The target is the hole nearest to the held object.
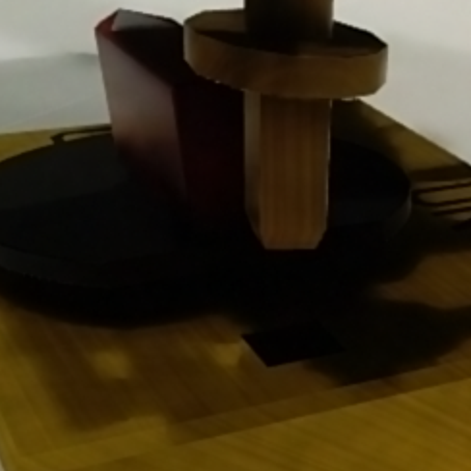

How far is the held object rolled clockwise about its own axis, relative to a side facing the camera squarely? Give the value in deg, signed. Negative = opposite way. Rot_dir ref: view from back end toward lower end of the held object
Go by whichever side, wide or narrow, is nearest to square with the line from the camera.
-14.9
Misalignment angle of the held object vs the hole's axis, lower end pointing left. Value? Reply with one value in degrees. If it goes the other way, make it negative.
+6.4
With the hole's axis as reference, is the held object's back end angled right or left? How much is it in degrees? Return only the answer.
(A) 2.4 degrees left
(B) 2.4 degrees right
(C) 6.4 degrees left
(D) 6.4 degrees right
D
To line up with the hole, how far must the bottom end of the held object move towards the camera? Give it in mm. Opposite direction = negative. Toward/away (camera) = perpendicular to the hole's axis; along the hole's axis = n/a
-0.1
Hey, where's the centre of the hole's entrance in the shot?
x=293, y=343
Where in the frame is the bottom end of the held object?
x=284, y=240
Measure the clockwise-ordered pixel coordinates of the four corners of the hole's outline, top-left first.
x=245, y=336, x=314, y=322, x=341, y=350, x=270, y=365
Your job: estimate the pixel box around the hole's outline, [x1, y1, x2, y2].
[245, 322, 341, 365]
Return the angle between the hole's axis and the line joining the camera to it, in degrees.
65.2 degrees
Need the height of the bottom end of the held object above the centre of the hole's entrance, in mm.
15.4 mm
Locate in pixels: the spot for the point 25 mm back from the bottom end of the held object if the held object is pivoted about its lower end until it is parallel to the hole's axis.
x=265, y=46
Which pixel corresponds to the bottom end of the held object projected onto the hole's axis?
x=282, y=240
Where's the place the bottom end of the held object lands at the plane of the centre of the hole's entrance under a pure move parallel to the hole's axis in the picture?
x=295, y=343
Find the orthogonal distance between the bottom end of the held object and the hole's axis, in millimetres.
0.3 mm
